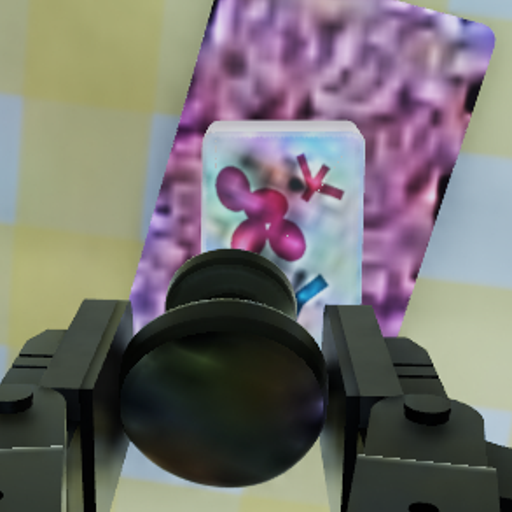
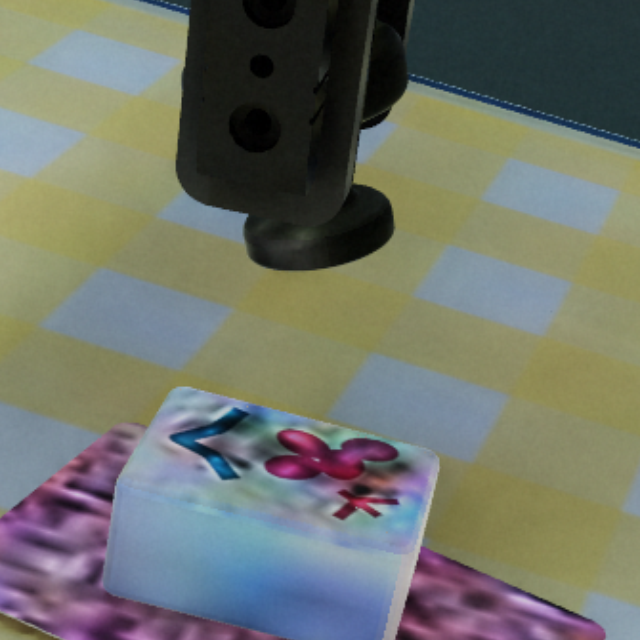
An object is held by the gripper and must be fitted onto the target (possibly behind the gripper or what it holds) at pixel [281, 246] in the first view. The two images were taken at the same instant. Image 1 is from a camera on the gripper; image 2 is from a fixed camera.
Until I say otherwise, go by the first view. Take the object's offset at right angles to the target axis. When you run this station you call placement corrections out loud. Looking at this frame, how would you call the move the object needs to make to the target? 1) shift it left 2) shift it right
2
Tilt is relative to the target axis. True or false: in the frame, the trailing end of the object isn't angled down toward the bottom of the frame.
False
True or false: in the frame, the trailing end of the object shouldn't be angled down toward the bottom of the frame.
True
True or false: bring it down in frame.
False
